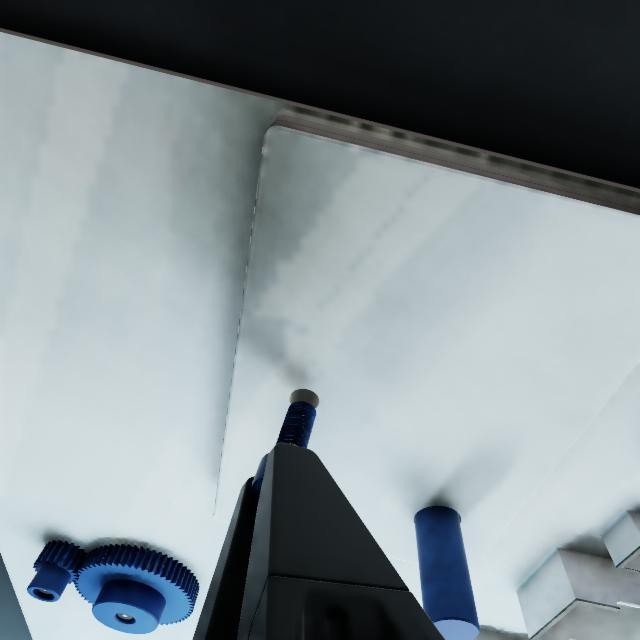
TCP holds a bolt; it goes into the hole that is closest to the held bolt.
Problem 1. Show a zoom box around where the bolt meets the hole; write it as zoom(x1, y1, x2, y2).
zoom(240, 360, 350, 470)
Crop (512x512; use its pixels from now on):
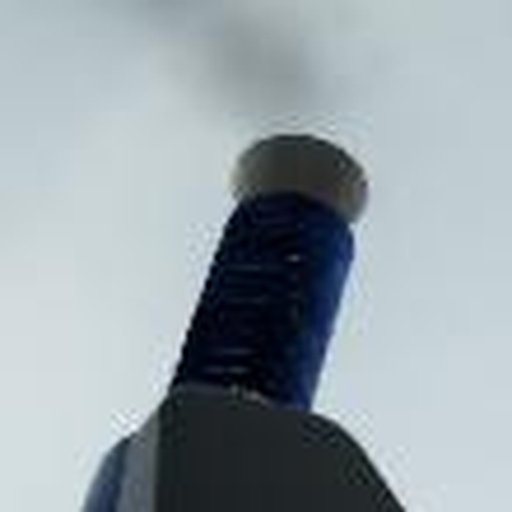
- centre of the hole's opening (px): (298, 187)
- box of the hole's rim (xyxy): [230, 136, 366, 237]
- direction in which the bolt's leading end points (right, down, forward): [0.19, -0.52, 0.83]
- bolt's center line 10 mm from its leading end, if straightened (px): (269, 360)

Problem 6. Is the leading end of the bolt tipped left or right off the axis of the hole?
right
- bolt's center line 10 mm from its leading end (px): (252, 357)
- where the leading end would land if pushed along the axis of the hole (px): (304, 161)
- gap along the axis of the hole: 7 mm
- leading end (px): (290, 237)

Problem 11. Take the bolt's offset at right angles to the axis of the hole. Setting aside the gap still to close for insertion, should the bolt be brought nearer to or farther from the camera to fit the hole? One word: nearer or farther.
farther

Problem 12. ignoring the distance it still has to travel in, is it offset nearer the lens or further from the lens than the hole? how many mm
nearer the lens, 2 mm
